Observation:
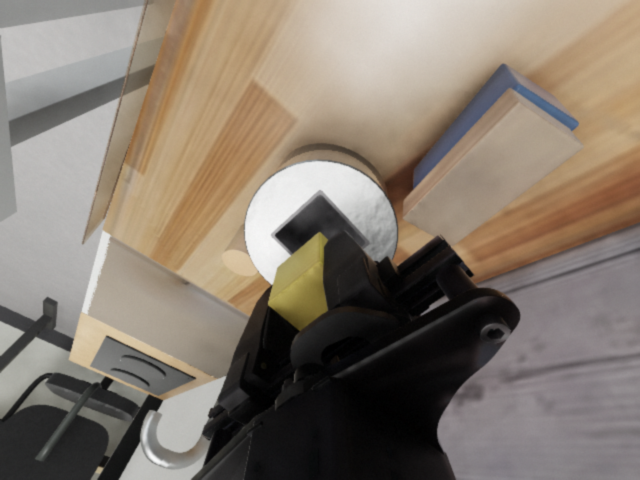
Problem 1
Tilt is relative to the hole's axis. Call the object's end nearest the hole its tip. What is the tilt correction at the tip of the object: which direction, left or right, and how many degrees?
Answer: Right, 3°
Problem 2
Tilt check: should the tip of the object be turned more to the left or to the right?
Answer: right
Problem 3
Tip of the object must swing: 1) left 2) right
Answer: 2
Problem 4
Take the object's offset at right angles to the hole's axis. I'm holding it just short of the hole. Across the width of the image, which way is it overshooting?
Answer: To the right.
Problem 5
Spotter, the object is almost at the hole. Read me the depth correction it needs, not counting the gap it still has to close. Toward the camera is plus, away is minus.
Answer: +13 mm
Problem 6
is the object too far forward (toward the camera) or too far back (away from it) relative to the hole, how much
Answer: too far back, 13 mm
